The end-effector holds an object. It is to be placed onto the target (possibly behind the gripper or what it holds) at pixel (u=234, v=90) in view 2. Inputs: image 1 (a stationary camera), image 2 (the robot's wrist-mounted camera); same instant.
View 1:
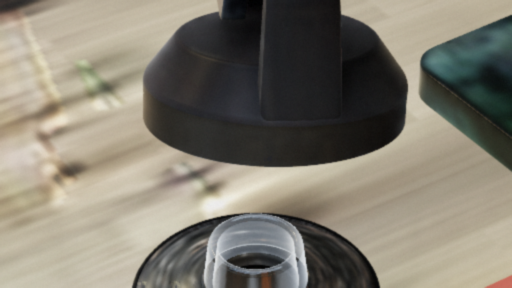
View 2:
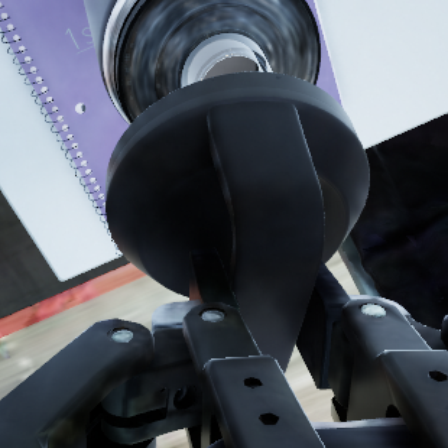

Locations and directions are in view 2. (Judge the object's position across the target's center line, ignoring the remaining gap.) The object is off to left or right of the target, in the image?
Left

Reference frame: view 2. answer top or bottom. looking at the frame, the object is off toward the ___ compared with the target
bottom

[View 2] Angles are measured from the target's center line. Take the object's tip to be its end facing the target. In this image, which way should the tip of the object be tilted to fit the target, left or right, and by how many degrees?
Left, 3.6 degrees

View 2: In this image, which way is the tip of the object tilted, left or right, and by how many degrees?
Right, 3.6 degrees

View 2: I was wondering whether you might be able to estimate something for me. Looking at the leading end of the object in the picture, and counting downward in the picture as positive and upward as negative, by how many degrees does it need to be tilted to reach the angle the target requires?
+14.4°

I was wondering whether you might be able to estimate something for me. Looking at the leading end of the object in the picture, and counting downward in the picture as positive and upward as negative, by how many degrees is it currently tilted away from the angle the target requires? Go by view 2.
-14.4°
